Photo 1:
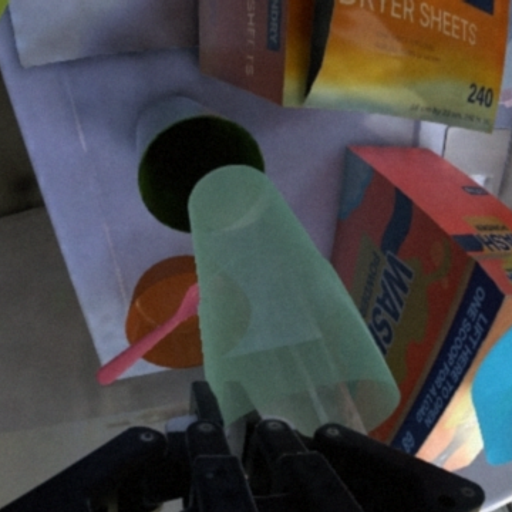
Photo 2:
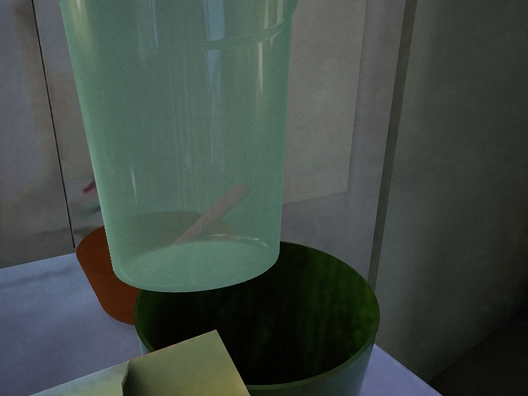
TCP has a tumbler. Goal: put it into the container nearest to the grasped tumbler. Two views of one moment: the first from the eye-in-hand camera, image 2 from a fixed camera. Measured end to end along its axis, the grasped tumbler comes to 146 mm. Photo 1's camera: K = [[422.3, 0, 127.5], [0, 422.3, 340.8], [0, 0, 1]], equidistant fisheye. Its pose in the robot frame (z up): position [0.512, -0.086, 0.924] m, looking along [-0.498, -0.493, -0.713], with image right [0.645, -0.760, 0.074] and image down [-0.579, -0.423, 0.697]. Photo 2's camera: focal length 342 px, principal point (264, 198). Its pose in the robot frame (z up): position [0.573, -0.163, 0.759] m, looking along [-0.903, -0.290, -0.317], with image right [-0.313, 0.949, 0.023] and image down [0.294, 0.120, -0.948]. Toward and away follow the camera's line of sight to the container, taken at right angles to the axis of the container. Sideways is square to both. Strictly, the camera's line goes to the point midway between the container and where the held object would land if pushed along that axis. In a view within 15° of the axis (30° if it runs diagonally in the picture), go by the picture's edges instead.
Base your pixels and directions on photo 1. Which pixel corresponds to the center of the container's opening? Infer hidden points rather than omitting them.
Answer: (203, 177)

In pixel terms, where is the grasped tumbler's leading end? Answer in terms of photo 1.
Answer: (231, 200)

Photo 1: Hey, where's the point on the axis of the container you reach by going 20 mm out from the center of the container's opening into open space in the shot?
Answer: (211, 191)

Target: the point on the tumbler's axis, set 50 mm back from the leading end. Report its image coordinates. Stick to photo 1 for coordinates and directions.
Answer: (253, 257)

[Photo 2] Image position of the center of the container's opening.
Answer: (257, 290)

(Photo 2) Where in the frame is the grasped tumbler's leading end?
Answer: (199, 261)

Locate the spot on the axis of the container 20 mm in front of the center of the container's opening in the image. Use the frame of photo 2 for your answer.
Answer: (258, 235)

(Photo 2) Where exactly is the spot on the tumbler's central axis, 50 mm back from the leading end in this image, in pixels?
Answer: (189, 108)

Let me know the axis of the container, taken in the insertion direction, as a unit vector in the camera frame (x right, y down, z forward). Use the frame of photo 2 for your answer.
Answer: [-0.02, 0.95, 0.32]

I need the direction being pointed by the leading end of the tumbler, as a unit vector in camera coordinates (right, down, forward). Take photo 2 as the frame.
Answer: [0.03, 0.99, 0.15]

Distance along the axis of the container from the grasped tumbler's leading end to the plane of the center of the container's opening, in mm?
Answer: 8.1 mm

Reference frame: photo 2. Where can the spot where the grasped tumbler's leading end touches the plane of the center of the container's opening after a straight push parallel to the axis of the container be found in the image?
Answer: (200, 282)

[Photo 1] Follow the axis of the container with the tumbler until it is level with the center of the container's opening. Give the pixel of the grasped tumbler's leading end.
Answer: (227, 195)

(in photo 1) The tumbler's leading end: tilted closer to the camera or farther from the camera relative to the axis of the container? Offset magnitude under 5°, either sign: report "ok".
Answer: Closer

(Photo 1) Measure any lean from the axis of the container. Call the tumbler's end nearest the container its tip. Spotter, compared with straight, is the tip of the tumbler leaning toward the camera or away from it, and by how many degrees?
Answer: Toward the camera, 8°

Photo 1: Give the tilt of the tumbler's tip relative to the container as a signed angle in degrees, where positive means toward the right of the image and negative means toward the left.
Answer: +6°

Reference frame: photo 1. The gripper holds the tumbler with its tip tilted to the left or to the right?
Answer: The tip is tilted to the right.

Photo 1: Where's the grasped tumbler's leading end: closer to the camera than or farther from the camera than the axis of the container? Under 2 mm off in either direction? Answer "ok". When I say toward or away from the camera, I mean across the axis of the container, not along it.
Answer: Farther

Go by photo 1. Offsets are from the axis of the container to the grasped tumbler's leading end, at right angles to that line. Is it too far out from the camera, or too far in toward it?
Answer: Too far out from the camera, 18.8 mm.
